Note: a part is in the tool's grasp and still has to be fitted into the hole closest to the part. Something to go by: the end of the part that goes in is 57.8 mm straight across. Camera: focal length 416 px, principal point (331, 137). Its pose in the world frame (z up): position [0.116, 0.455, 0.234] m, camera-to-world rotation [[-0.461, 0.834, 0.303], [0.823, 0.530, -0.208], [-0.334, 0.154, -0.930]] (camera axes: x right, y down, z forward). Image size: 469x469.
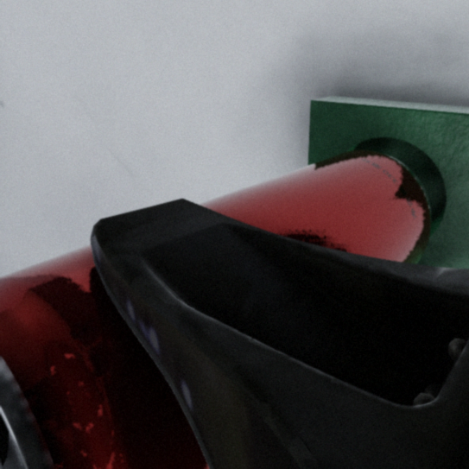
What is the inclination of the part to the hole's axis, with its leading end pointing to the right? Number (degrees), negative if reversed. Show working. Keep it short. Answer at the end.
Leading end at (376, 208)
50 mm back along its center line: (314, 249)
If it were straight, that would be at (342, 253)
The difference has a component of 29.1 px to the left
At about 2.71 px/mm, that's 29.1 / 2.71 = 10.7 mm
Its rear end leans asin(10.7 / 50) = 12° that way, so its leading end points to the right
Answer: 12

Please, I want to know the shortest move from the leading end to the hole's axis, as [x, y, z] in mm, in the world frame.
[-0.1, -0.1, 0.0]

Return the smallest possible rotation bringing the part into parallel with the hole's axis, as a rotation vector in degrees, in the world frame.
[-10, -7, 0]

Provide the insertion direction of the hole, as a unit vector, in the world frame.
[0.00, 0.00, -1.00]
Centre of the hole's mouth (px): (385, 195)
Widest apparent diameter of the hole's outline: 120 px
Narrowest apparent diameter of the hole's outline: 109 px
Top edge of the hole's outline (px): (386, 137)
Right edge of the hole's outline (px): (446, 201)
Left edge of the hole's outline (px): (330, 189)
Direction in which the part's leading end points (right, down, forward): [0.53, -0.15, 0.84]
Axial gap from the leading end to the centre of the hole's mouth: 20.6 mm
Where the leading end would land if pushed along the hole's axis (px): (385, 195)
